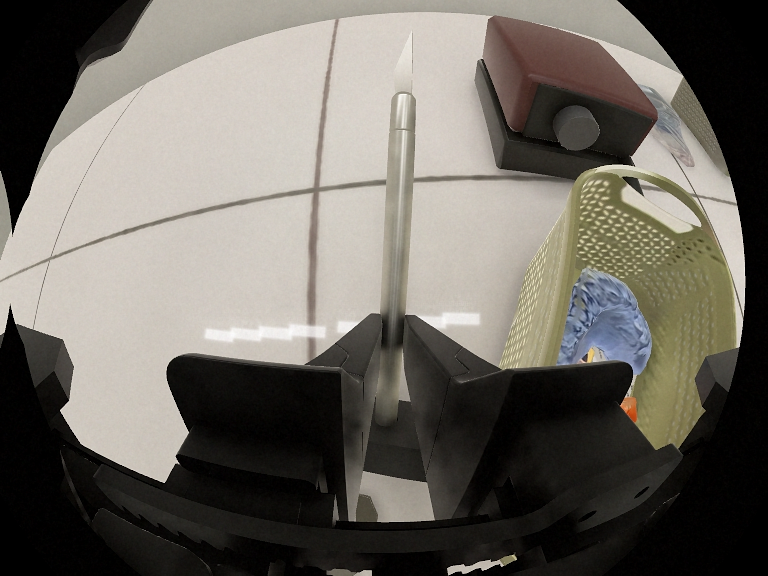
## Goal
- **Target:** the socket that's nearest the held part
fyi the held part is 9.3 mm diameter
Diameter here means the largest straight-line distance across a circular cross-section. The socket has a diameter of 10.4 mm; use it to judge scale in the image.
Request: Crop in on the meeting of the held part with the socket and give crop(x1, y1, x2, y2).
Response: crop(340, 360, 440, 460)
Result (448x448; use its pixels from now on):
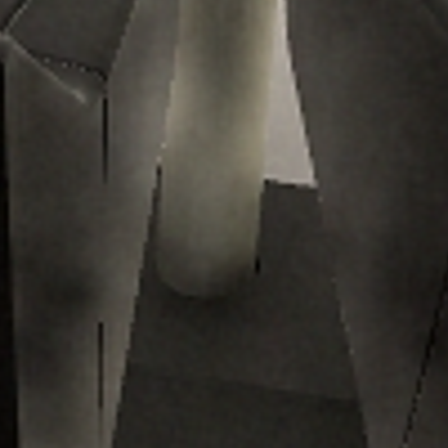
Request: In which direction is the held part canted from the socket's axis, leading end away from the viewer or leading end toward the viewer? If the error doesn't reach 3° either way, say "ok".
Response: ok
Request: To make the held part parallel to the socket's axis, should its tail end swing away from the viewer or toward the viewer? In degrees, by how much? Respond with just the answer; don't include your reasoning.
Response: 1° away
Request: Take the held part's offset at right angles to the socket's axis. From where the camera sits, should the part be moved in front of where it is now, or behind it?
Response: behind
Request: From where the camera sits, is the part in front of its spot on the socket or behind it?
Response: in front
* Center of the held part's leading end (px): [205, 275]
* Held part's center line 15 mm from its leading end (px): [213, 147]
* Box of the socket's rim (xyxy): [152, 232, 259, 293]
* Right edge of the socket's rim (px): [259, 265]
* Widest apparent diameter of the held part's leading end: 96 px
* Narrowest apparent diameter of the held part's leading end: 57 px
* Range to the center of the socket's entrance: 13.6 cm
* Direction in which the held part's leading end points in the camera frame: [-0.05, 0.98, 0.21]
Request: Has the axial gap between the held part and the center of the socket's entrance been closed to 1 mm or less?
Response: Yes
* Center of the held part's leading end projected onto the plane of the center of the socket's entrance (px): [204, 278]
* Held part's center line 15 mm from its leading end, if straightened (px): [214, 145]
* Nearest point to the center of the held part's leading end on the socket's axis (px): [206, 258]
